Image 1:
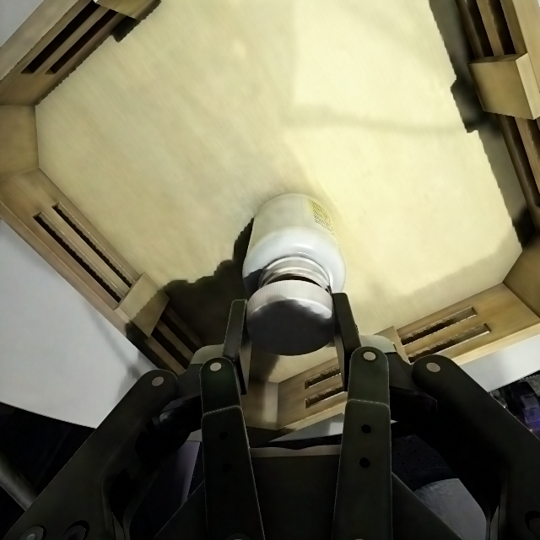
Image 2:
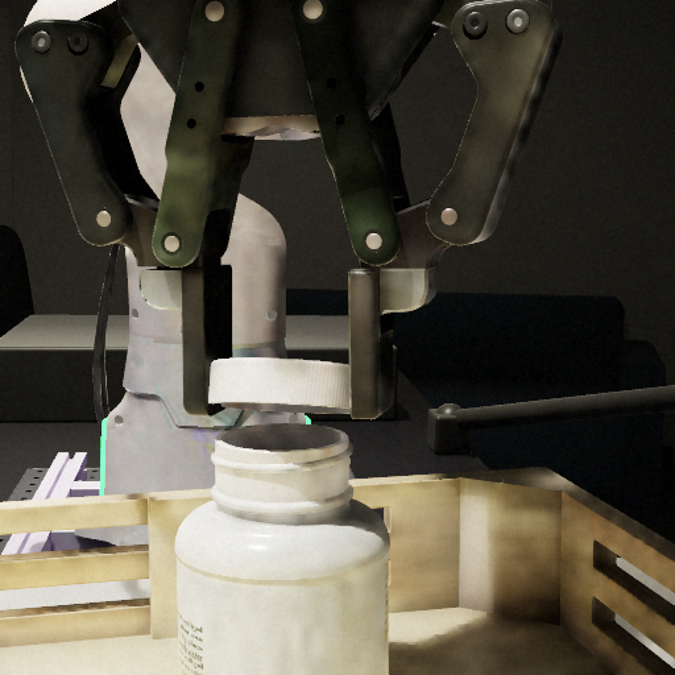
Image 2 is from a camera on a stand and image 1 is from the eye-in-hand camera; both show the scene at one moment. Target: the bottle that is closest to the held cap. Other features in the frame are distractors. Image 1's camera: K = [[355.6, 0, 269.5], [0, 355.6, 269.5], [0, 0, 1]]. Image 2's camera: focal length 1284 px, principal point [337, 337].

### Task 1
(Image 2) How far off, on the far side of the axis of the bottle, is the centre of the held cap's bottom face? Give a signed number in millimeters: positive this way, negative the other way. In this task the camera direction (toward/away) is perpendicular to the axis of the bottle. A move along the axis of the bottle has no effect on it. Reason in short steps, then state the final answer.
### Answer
Image 2: leading end at [286, 408], bottle at [281, 436]
Image 1: leading end at [290, 311], bottle at [294, 304]
Let g be the gap along the axis, d the offset away from image 2's camera, and s the offset to the right in image 2
s ≈ 1.3 mm
In image 2 it looks 7.4 mm out along the axis: 0.98 g + 0.22 d = 7.4
In image 1 it looks 2.9 mm out along the axis: 0.56 g + 0.78 d + 0.27 s = 2.9
Solving: g = 8.1 mm, d = -2.6 mm
Answer: -2.6
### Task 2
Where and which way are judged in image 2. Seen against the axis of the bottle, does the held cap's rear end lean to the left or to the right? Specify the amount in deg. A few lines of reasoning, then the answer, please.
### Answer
Leading end at [286, 408]
10 mm back along its center line: [288, 369]
If it were straight, that would be at [286, 370]
The difference has a component of 2.3 px to the right
At about 3.86 px/mm, that's 2.3 / 3.86 = 0.6 mm
Its rear end leans asin(0.6 / 10) = 3° that way, so its leading end points to the left
Answer: right, 3 degrees
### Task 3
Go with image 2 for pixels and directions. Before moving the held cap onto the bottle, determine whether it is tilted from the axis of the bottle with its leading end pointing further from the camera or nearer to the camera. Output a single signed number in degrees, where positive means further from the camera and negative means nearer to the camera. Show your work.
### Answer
If it were straight, the held cap would be seen about 79° from end-on
It's seen about 93° from end-on
Its rear end leans 93 - 79 = 14° further from the camera, so its leading end points nearer to the camera
Answer: -14
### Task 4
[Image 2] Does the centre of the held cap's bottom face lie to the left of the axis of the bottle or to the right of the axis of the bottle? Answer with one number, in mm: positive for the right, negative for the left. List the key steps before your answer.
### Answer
Leading end at [286, 408], bottle at [281, 436]
Gap along the axis ≈ 8.1 mm
Pushed straight on, it lands at [286, 438]
Its miss has a component of 4.9 px to the right
Scale that way ≈ 3.83 px/mm
Offset = 4.9 / 3.83 = 1.3 mm
Answer: 1.3
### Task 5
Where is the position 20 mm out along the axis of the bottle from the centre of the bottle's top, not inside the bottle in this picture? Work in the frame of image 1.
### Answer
[295, 330]
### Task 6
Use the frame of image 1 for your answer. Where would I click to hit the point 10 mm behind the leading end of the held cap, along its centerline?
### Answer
[291, 328]
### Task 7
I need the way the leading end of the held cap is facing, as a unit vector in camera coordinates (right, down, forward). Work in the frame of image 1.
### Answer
[0.00, -0.68, 0.73]
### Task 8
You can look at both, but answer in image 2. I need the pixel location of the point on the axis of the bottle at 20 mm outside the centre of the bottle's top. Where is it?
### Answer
[281, 361]
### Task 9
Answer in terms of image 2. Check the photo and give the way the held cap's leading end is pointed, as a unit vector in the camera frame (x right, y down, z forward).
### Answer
[-0.05, 0.99, -0.11]
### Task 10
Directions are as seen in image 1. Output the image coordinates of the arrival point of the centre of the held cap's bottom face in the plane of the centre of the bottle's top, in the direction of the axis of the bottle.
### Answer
[290, 301]
